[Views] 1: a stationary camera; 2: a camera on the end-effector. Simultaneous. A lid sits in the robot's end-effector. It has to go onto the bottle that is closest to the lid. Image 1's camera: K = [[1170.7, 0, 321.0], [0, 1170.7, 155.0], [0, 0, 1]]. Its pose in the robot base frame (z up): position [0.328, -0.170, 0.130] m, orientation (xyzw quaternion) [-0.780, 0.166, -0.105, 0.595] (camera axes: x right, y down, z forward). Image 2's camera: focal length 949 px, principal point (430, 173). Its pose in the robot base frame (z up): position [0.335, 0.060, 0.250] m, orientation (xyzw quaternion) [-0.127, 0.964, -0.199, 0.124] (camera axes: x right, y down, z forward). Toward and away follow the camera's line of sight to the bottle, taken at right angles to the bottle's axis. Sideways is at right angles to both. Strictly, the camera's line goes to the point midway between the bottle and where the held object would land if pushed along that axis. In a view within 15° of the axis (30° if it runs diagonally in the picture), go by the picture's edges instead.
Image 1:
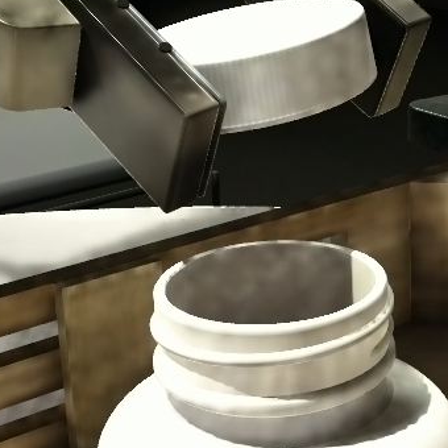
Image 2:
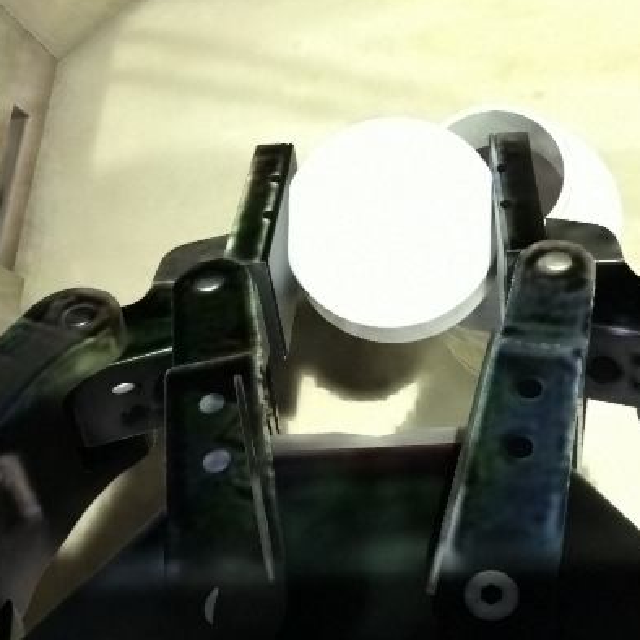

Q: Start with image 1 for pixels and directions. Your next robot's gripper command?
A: Tilt the lid's top 9 degrees right and 2 degrees to the far side, pivoting on its lower end. Shift the lid 0.6 mm right and 26.8 mm to the near side. Then slide it straight on.
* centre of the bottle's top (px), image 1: (270, 279)
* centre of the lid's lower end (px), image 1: (257, 94)
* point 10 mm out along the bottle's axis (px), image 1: (267, 215)
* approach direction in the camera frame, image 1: [0.03, 0.96, 0.27]
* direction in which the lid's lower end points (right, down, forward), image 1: [0.18, 0.93, 0.31]
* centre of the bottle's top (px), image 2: (490, 173)
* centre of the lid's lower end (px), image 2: (396, 236)
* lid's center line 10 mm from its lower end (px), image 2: (392, 219)
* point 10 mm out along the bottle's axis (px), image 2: (484, 153)
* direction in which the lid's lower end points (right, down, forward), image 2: [0.05, 0.37, 0.93]
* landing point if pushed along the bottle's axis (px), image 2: (419, 274)
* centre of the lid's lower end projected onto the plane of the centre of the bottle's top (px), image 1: (264, 221)
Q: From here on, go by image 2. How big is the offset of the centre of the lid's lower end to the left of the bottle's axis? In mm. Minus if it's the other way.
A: 22.5
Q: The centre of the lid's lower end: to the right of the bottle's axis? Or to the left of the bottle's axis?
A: left
